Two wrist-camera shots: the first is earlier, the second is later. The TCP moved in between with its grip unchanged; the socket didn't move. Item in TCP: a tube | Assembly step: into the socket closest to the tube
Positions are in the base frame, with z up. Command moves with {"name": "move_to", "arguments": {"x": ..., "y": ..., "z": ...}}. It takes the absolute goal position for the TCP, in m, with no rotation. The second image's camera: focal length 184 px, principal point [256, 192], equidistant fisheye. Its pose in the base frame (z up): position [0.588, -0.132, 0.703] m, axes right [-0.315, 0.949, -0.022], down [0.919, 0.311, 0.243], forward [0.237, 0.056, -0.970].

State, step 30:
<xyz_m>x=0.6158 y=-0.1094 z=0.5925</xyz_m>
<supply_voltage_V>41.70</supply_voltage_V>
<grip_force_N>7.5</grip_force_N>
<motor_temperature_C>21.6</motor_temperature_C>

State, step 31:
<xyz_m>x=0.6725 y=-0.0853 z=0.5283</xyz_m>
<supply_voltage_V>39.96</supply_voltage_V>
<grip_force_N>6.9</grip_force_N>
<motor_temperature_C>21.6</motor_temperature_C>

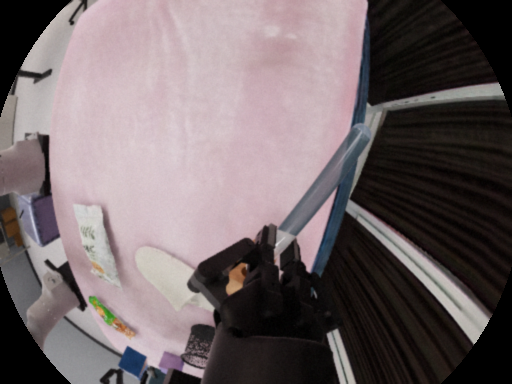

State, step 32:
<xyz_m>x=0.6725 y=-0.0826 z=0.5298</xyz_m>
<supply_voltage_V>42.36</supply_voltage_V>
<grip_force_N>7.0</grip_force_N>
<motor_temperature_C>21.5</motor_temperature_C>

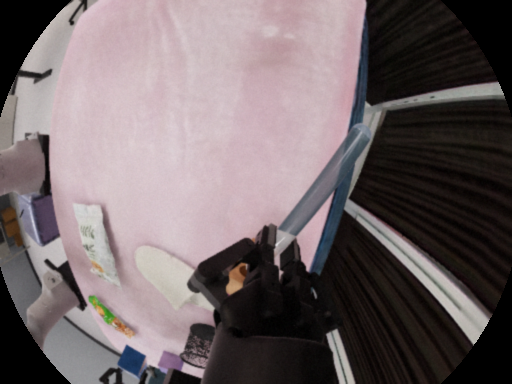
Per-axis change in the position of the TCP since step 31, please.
x=0.0000 y=0.0027 z=0.0015
